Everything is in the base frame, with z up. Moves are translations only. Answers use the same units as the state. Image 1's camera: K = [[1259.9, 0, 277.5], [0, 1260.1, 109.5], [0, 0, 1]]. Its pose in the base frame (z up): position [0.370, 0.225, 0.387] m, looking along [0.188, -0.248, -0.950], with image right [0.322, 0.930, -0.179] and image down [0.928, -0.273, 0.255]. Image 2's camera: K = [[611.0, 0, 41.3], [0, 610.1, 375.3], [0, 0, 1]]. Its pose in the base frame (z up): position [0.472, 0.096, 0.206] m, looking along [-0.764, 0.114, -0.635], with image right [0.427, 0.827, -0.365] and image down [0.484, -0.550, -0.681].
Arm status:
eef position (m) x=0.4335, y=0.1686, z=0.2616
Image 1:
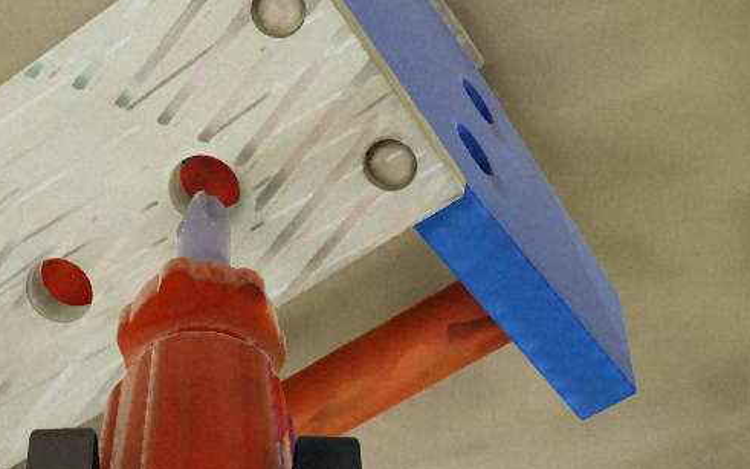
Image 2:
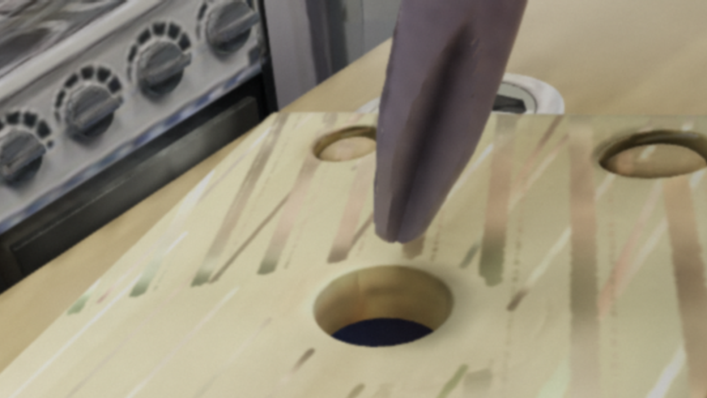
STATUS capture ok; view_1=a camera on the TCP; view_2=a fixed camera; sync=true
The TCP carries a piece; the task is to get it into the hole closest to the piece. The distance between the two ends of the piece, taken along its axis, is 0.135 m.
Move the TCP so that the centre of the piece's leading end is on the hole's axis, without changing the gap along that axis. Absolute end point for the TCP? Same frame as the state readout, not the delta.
x=0.4332, y=0.1663, z=0.2616
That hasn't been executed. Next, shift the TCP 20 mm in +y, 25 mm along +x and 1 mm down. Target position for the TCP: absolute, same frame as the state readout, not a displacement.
x=0.4585, y=0.1886, z=0.2606
